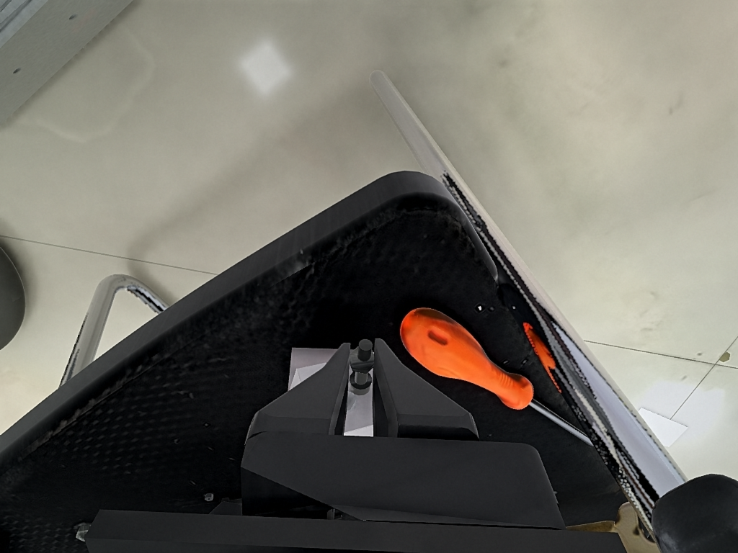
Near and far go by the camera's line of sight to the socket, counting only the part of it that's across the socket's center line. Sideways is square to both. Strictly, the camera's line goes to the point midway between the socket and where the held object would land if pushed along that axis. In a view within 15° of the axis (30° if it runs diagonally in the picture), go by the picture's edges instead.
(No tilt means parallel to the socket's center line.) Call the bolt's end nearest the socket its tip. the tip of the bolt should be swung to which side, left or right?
left

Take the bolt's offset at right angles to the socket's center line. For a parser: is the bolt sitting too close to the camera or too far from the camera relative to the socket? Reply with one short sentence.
It is too close to the camera.

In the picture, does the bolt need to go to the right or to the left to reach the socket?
It needs to go to the left.
